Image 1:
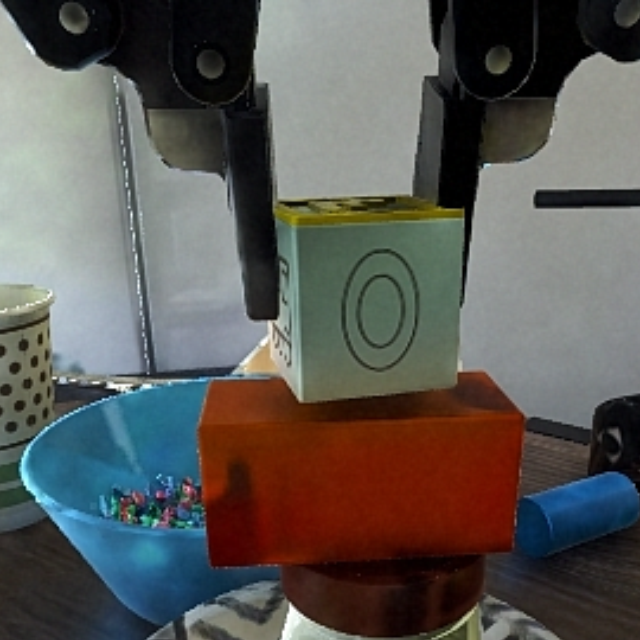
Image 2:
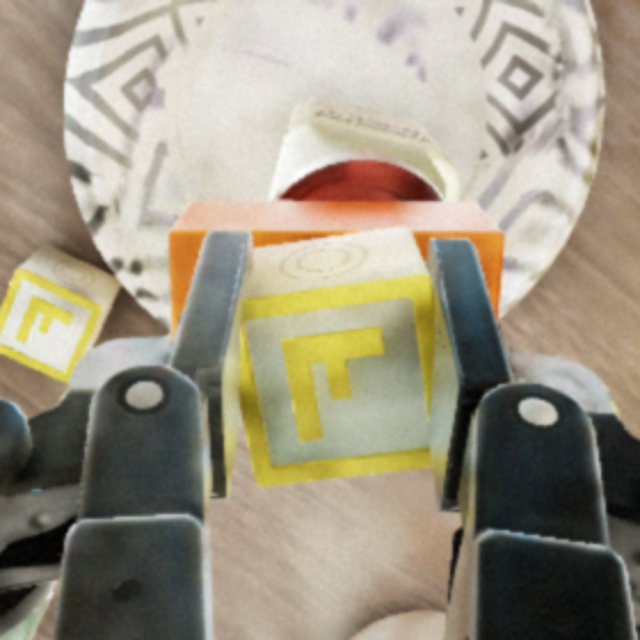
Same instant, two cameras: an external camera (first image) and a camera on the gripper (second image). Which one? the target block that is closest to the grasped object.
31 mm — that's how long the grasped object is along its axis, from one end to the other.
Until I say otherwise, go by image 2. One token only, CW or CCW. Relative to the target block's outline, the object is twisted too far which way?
CCW
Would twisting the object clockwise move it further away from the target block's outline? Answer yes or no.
No
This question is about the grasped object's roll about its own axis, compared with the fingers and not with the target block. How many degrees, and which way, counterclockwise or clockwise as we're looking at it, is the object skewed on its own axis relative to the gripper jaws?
11 degrees counterclockwise
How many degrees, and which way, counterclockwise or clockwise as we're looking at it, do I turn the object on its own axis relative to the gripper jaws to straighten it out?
11 degrees clockwise
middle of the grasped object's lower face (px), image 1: (357, 373)
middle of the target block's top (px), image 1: (356, 395)
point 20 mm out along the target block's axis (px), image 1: (356, 291)
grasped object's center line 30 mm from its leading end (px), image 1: (355, 209)
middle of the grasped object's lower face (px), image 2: (335, 316)
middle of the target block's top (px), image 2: (333, 309)
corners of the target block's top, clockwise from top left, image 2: (166, 230), (507, 232), (494, 385), (172, 380)
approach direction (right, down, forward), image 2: [0.05, -0.33, 0.94]
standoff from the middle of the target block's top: 4.4 mm
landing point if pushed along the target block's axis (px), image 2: (335, 308)
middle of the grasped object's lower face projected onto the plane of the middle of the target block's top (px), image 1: (357, 394)
